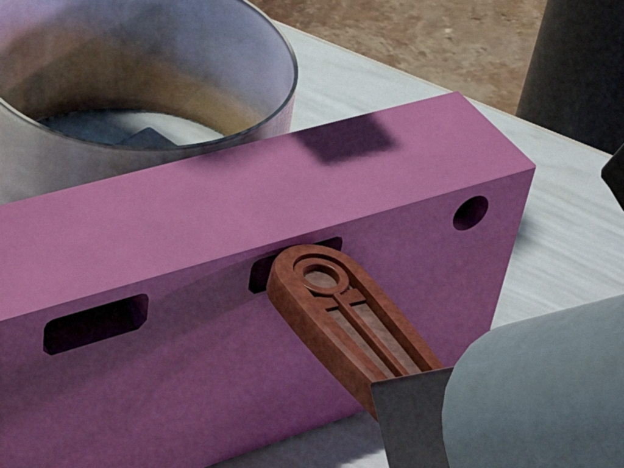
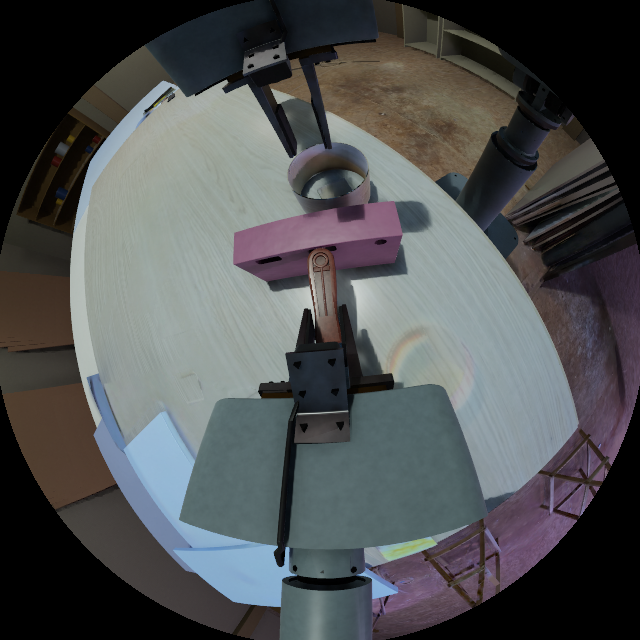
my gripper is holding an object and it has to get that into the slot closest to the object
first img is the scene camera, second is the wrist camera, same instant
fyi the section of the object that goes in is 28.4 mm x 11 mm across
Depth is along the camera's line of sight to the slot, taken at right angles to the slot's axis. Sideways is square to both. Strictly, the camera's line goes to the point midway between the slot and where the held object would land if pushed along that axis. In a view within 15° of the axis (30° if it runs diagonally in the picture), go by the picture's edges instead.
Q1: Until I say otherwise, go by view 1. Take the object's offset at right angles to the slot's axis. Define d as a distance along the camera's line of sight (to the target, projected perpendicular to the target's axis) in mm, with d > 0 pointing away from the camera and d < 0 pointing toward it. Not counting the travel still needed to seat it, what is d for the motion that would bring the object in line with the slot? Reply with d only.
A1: 4.4

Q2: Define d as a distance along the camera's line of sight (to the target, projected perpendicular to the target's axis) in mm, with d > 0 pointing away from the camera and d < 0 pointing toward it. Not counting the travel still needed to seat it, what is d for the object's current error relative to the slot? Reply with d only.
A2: -4.4

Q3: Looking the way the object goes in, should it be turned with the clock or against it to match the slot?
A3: Against it

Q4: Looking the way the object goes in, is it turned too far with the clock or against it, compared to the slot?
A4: With it
